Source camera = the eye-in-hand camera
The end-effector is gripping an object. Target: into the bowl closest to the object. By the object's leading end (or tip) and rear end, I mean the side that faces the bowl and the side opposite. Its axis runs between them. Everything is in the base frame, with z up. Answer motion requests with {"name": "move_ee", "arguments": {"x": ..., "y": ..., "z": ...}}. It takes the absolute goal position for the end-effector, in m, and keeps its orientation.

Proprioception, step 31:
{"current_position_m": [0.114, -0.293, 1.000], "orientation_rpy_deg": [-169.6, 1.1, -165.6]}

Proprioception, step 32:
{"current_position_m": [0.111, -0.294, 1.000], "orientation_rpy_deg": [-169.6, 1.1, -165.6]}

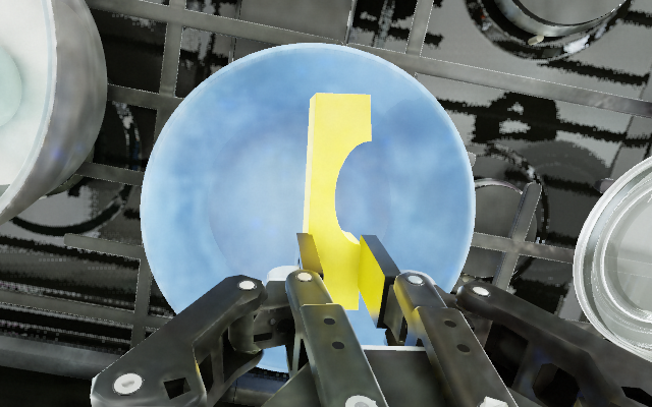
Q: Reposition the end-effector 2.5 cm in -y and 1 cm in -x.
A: {"name": "move_ee", "arguments": {"x": 0.101, "y": -0.319, "z": 1.000}}
